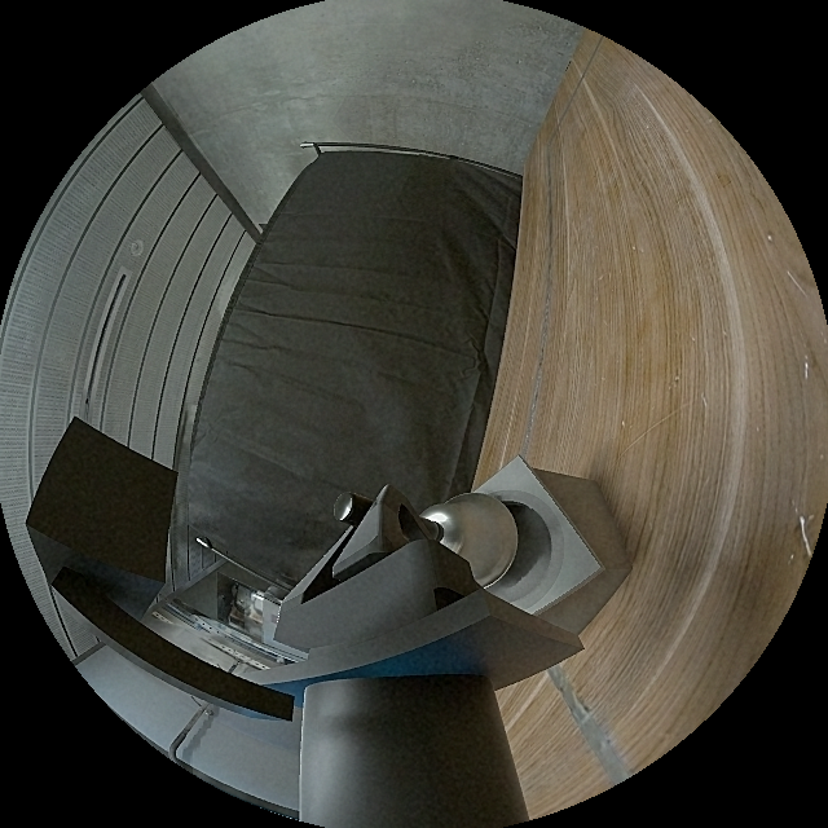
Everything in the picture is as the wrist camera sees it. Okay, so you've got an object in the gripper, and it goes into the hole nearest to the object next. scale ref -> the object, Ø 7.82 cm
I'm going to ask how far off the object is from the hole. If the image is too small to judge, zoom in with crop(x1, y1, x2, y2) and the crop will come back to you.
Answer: crop(250, 400, 630, 780)
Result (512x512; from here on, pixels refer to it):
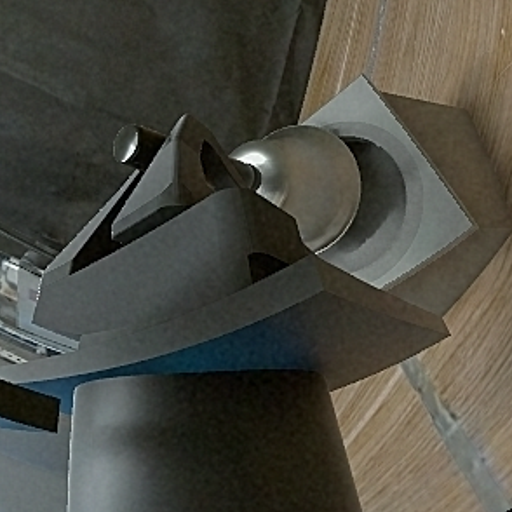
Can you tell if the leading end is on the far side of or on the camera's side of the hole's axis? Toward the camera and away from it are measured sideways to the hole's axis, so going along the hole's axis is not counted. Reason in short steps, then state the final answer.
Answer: Leading end at [294, 191], hole at [336, 204]
Gap along the axis ≈ 6.4 mm
Pushed straight in, it lands at [300, 192]
Its miss has a component of 38.1 px away from the camera
Scale that way ≈ 1.56 px/mm
Offset = 38.1 / 1.56 = 24.4 mm
Final answer: far side
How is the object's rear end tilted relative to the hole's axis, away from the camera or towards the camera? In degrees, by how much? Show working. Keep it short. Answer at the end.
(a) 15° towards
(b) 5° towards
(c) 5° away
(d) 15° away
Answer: Leading end at [294, 191]
50 mm back along its center line: [249, 180]
If it were straight, that would be at [243, 174]
The difference has a component of 7.6 px towards the camera
At about 1.7 px/mm, that's 7.6 / 1.7 = 4.5 mm
Its rear end leans asin(4.5 / 50) = 5° that way, so its leading end points away from the camera
Final answer: b
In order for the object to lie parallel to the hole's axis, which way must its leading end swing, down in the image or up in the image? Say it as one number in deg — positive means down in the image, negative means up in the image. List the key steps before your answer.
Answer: Leading end at [294, 191]
50 mm back along its center line: [249, 180]
If it were straight, that would be at [243, 174]
The difference has a component of 4.2 px down in the image
At about 2.12 px/mm, that's 4.2 / 2.12 = 2.0 mm
Its rear end leans asin(2.0 / 50) = 2° that way, so its leading end points up in the image
Final answer: 2
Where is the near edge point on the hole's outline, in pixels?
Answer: [403, 221]
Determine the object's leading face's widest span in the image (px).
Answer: 135 px
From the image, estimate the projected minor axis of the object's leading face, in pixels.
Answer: 122 px
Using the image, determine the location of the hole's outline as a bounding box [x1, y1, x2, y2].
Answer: [274, 136, 406, 275]
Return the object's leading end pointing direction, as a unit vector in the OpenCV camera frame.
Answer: [0.57, 0.45, 0.69]
